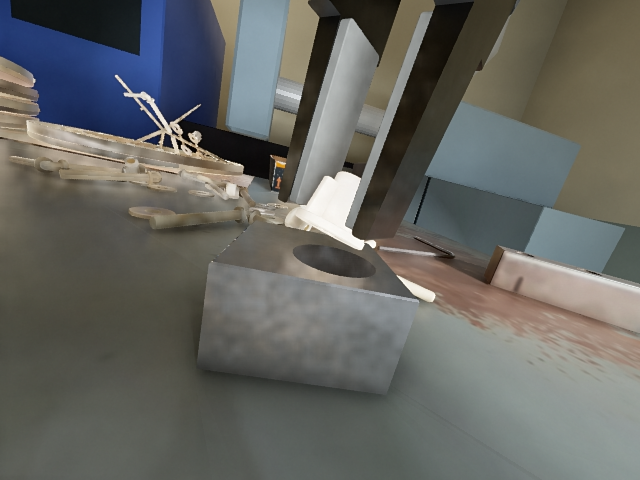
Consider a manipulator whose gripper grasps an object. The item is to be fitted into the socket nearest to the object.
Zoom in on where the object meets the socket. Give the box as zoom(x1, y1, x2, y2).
zoom(240, 160, 440, 360)
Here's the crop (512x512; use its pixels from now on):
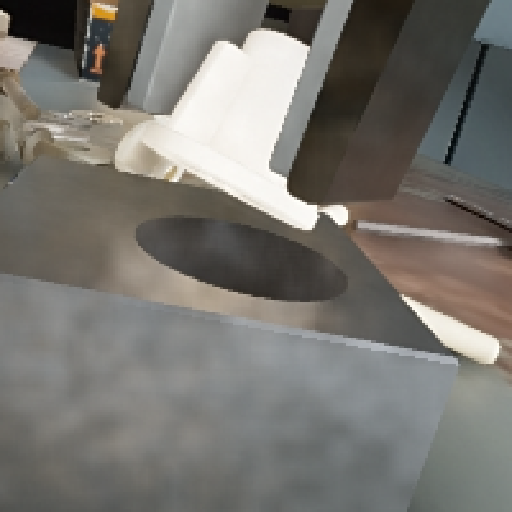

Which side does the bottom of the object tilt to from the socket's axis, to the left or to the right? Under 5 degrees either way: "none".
Left

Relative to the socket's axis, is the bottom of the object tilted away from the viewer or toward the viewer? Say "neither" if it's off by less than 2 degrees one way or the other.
Toward

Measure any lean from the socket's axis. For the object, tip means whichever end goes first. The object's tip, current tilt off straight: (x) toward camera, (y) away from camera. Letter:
x

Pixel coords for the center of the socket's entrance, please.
[241, 253]

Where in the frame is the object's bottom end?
[224, 186]

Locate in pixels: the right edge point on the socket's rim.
[347, 279]

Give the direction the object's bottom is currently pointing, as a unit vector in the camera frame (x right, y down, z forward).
[-0.48, 0.88, -0.01]

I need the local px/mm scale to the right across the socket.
7.8

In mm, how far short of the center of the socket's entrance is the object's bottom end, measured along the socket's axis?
8.0 mm

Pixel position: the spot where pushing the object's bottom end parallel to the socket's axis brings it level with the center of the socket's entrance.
[209, 246]
